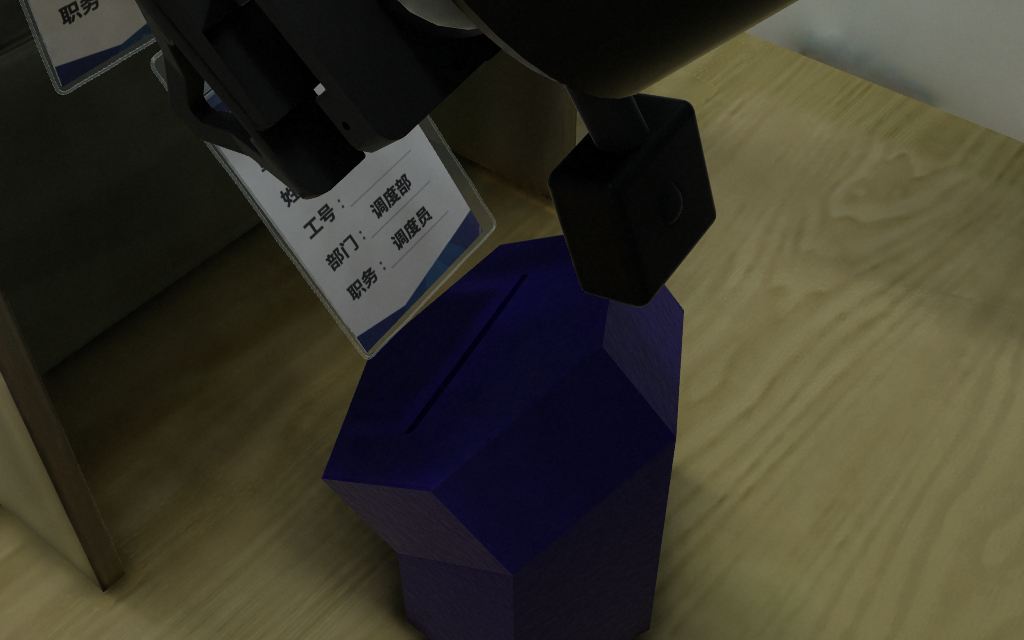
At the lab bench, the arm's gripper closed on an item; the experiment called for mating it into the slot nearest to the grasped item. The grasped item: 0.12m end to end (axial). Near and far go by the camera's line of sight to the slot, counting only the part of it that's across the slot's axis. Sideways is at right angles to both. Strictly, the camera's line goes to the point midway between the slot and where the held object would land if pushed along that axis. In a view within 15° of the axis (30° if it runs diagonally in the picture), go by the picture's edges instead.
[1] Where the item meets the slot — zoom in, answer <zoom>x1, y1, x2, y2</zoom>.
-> <zoom>240, 60, 660, 480</zoom>
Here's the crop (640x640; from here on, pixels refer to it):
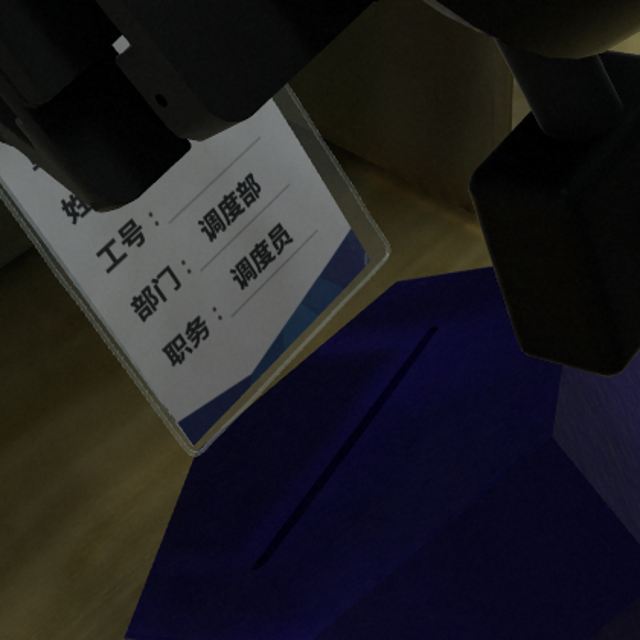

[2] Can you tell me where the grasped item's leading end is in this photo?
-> (298, 354)

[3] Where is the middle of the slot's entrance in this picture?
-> (349, 443)

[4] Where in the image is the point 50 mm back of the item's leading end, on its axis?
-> (181, 178)

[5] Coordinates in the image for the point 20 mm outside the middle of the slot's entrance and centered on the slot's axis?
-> (297, 384)

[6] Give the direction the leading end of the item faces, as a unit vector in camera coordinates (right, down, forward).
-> [0.49, 0.76, 0.43]

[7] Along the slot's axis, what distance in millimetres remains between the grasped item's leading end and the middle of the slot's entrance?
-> 25.5 mm

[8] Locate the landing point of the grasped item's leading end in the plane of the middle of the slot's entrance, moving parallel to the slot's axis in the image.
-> (364, 430)

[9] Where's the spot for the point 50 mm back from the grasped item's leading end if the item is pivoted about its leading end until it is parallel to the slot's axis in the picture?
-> (158, 194)

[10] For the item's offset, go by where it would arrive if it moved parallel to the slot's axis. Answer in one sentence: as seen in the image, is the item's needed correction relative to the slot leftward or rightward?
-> Its needed correction is leftward.

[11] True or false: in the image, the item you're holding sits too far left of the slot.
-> False

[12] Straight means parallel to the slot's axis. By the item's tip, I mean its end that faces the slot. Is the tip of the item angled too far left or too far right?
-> Too far left

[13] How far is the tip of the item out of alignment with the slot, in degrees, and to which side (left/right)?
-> 7.0 degrees, left
